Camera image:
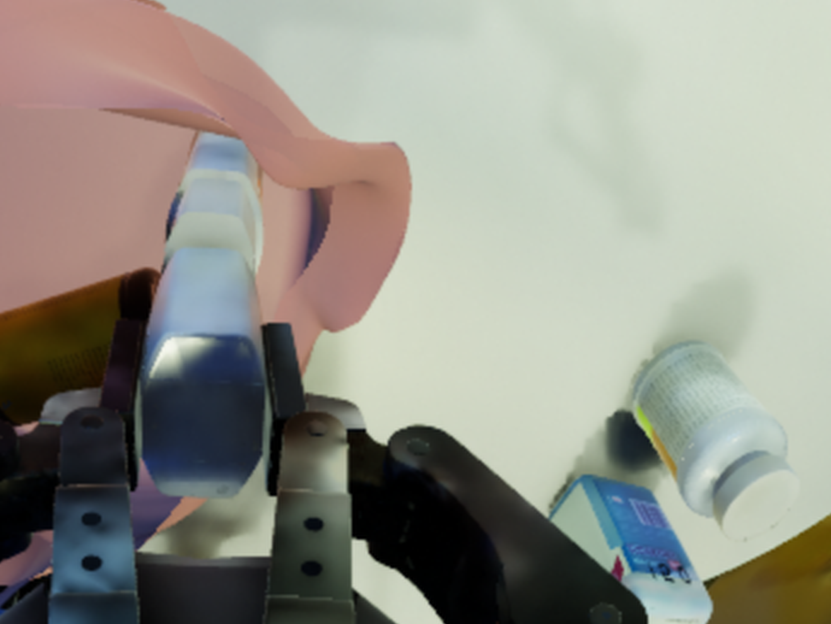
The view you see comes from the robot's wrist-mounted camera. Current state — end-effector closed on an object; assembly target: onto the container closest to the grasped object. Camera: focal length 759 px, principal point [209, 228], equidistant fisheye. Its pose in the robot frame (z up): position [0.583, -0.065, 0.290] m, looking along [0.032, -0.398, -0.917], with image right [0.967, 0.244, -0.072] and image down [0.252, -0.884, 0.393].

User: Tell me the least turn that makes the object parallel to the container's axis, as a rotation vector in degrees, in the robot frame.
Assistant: [2, -3, 0]
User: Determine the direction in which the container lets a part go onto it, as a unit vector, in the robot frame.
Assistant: [0.00, 0.00, -1.00]
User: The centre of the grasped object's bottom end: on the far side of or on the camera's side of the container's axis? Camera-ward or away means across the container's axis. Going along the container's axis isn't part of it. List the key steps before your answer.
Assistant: Leading end at [205, 324], container at [207, 282]
Gap along the axis ≈ 4.4 mm
Pushed straight on, it lands at [206, 316]
Its miss has a component of 33.9 px away from the camera
Scale that way ≈ 3.22 px/mm
Offset = 33.9 / 3.22 = 10.5 mm
Answer: Far side
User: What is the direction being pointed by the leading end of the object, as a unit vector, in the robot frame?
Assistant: [-0.05, -0.03, -1.00]
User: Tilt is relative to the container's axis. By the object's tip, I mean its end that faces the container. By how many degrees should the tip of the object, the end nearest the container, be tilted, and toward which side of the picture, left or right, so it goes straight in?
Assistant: 3° to the right
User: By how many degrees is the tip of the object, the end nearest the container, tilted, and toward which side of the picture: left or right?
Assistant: 3° to the left
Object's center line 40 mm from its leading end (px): [202, 411]
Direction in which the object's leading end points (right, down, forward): [0.01, -0.37, 0.93]
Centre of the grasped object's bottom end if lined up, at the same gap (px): [206, 290]
